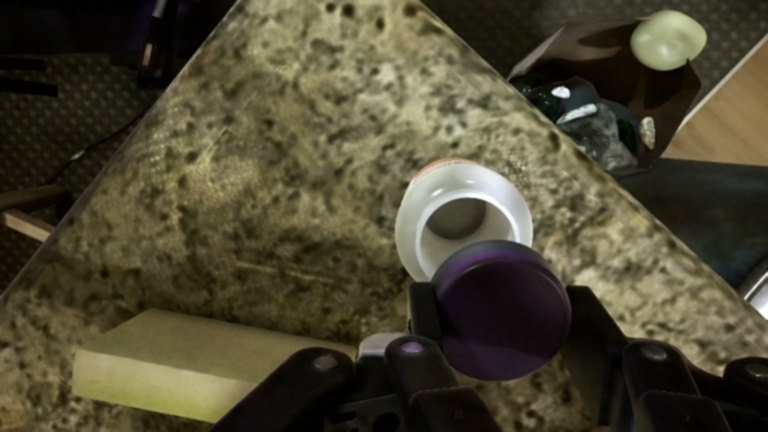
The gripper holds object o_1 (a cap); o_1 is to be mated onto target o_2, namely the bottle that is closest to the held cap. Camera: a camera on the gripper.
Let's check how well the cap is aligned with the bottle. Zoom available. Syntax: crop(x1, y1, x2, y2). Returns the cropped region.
crop(300, 40, 650, 390)
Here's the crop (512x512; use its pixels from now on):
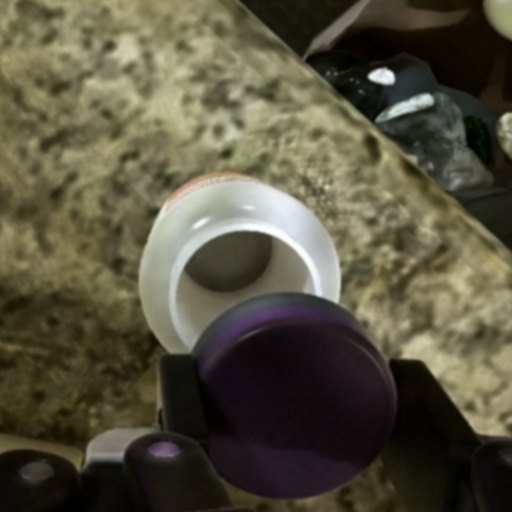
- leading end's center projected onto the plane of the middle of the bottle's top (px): (272, 358)
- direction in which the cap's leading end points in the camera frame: [0.00, -0.34, 0.94]
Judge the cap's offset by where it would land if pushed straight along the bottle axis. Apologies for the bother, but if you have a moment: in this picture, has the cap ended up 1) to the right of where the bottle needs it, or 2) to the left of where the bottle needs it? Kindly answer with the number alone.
1
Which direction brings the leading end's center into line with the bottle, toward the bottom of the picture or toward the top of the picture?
up
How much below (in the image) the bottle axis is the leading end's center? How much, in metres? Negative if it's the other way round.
0.0133
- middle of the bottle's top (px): (245, 299)
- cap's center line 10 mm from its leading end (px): (290, 405)
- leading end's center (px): (281, 381)
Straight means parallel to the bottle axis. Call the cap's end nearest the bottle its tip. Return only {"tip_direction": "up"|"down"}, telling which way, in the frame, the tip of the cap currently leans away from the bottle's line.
{"tip_direction": "up"}
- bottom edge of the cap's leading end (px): (275, 464)
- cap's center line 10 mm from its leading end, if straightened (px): (287, 395)
